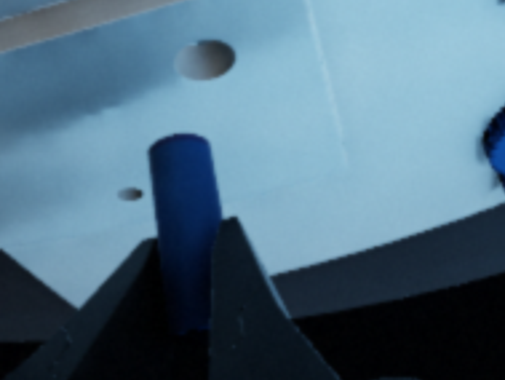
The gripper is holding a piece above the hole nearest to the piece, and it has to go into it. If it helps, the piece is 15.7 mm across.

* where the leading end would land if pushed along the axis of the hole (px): [169, 69]
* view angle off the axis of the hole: 50°
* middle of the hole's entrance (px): [205, 61]
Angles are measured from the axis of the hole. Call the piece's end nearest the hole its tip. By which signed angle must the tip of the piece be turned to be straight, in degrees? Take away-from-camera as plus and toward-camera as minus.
+4°
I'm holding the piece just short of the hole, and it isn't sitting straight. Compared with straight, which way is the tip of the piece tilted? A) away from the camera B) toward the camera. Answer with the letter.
B
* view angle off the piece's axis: 60°
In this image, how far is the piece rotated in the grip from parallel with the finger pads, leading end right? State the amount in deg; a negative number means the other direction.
-1
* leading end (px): [178, 148]
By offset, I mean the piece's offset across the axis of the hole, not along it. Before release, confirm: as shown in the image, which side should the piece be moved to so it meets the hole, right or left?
Right
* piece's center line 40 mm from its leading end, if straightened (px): [196, 295]
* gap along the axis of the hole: 26.3 mm
